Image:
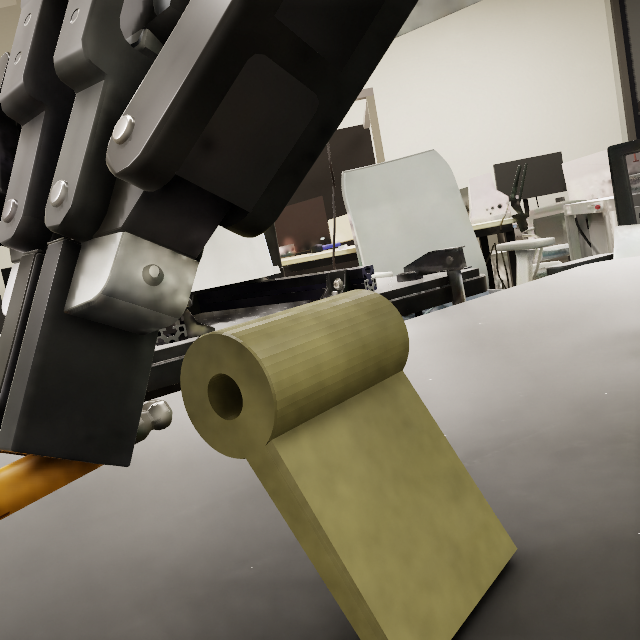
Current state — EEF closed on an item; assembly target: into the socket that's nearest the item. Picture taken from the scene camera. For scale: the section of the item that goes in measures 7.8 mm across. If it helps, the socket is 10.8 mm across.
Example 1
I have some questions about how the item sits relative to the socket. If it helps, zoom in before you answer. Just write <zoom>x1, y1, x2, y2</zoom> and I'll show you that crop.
<zoom>120, 300, 280, 460</zoom>
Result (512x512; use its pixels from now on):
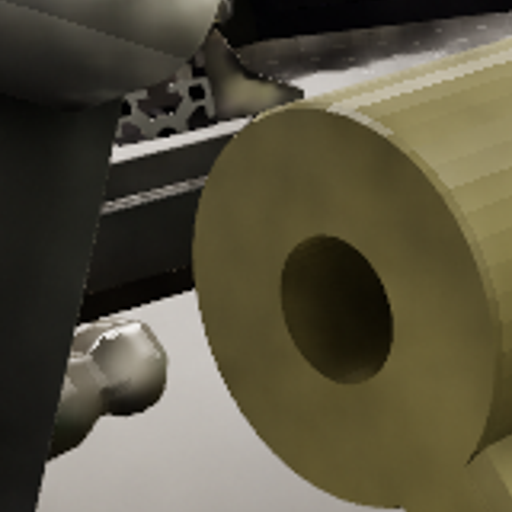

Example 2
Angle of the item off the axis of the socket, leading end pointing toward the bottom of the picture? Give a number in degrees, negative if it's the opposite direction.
-4.4

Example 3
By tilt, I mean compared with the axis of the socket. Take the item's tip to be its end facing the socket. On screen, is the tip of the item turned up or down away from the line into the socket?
up

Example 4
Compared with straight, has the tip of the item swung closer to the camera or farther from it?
closer

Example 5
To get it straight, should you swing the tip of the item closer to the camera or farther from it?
farther

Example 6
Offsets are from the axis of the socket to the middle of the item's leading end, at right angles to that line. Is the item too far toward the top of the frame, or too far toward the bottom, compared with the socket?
Too far toward the top

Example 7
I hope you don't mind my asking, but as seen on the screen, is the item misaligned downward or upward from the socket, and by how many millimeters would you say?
Upward, 2.1 mm
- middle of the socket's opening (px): (335, 310)
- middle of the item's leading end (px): (146, 353)
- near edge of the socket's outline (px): (385, 290)
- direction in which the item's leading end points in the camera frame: [0.63, -0.30, 0.72]
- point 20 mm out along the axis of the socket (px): (107, 405)
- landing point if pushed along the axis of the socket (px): (324, 282)
